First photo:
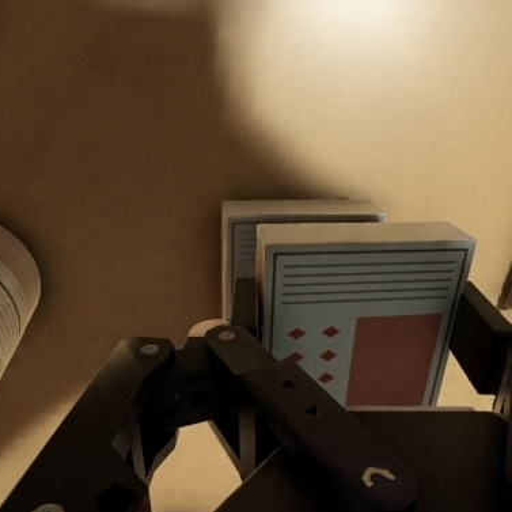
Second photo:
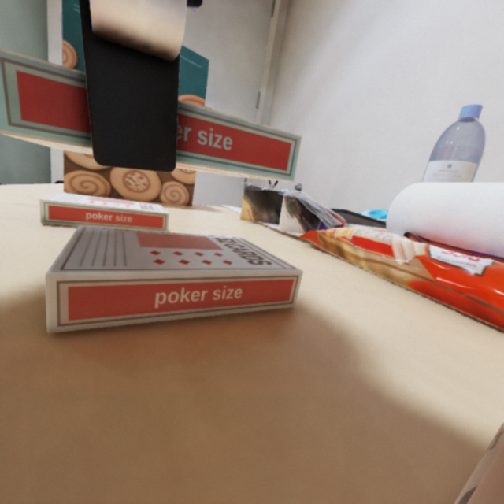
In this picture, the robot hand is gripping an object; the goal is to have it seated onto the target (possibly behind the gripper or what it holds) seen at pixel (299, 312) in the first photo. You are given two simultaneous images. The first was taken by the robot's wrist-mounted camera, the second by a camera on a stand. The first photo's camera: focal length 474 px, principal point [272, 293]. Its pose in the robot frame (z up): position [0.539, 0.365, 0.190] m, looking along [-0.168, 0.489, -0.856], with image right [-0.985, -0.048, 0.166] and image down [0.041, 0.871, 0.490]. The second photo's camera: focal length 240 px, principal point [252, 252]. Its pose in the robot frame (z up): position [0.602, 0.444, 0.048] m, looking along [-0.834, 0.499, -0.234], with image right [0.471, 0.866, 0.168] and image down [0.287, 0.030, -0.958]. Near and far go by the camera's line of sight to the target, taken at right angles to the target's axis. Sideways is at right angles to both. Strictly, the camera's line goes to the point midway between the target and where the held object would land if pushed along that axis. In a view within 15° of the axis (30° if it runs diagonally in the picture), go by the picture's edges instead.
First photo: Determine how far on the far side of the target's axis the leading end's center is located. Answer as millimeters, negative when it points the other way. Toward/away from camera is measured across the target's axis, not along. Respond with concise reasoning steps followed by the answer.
The first photo: leading end at [341, 339], target at [299, 312]
The second photo: leading end at [168, 164], target at [186, 247]
Let g be the gap along the axis, d the offset away from the first photo's camera, and s the offset to the right in the first photo
s ≈ 10.8 mm
In the first photo it looks 15.0 mm out along the axis: 0.57 g + 0.82 d - 0.04 s = 15.0
In the second photo it looks 35.3 mm out along the axis: 0.97 g + 0.16 d + 0.19 s = 35.3
Solving: g = 35.2 mm, d = -5.7 mm
Answer: -5.7

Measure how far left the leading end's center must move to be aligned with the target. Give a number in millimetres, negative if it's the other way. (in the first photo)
10.8

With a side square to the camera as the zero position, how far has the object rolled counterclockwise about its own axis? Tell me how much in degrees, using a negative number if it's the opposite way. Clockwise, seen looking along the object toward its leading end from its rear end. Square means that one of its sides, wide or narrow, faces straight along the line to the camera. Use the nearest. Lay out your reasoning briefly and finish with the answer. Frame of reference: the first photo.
Across its leading end, its midline runs from [253, 344] to [425, 335]
Square to the camera, that would run from [263, 379] to [422, 298]
So it's rolled about 29° clockwise
Answer: -29

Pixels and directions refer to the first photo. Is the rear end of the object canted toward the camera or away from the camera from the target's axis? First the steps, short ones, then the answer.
Leading end at [341, 339]
10 mm back along its center line: [350, 354]
If it were straight, that would be at [350, 355]
The difference has a component of 1.0 px toward the camera
At about 2.18 px/mm, that's 1.0 / 2.18 = 0.5 mm
Its rear end leans asin(0.5 / 10) = 3° that way, so its leading end points away from the camera
Answer: toward
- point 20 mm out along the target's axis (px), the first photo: [310, 338]
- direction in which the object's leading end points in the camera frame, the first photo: [-0.15, -0.45, 0.88]
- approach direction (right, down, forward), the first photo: [-0.17, -0.49, 0.86]
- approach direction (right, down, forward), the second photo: [-0.17, 0.96, 0.23]
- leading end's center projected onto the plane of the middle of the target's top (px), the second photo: [162, 242]
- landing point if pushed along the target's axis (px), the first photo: [318, 292]

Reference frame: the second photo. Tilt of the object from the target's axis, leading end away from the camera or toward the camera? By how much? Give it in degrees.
away, 1°
